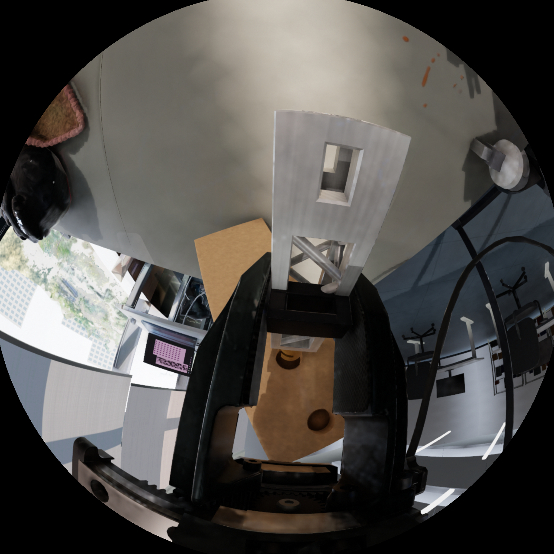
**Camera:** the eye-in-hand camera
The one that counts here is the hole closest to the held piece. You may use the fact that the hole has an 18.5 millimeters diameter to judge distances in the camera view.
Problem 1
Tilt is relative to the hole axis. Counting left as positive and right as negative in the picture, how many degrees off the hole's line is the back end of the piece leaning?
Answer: -2°
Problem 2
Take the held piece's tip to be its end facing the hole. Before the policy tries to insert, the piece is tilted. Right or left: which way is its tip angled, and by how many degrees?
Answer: Left, 2 degrees
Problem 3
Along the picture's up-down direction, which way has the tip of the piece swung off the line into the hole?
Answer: Downward
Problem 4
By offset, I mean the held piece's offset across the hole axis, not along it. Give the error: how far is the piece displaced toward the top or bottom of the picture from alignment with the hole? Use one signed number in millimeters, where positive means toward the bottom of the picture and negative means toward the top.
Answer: -2 mm
